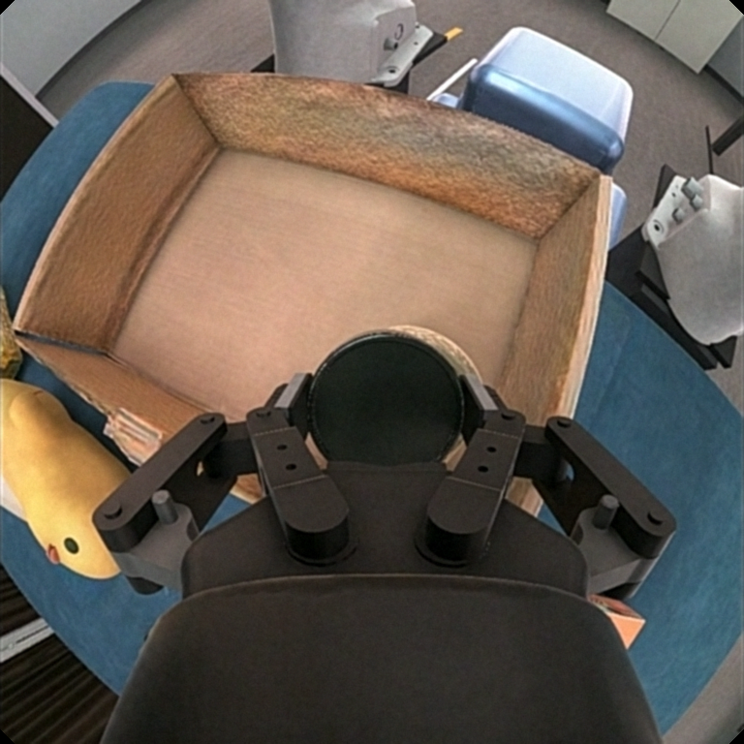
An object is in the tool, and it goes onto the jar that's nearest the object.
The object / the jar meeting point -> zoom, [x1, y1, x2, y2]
[230, 260, 520, 550]
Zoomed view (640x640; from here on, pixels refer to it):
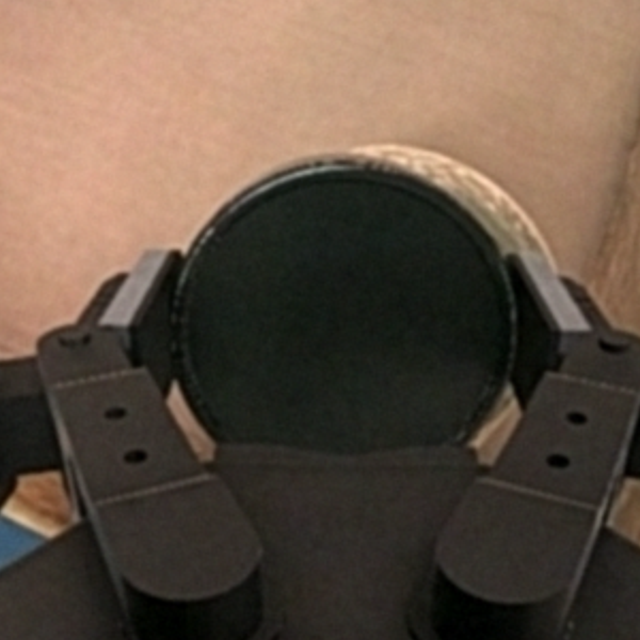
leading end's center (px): (342, 314)
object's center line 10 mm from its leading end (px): (343, 330)
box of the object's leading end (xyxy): [182, 153, 501, 458]
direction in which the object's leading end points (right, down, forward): [0.02, -0.21, 0.98]
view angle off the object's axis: 17°
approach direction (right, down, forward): [0.03, 0.13, 0.99]
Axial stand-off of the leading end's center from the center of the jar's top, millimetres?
Unclear from nearly end-on: about 0 to 17 mm. A look from the side would help.
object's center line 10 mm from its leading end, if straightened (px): (342, 312)
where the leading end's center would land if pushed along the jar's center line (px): (341, 317)
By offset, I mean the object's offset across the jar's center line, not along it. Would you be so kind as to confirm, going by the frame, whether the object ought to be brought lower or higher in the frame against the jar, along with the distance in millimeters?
Higher, 2.1 mm
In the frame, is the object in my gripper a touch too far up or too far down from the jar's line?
down
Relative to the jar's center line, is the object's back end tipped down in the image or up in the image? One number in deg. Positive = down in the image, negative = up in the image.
+19
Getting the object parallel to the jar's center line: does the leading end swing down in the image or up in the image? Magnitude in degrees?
19° down
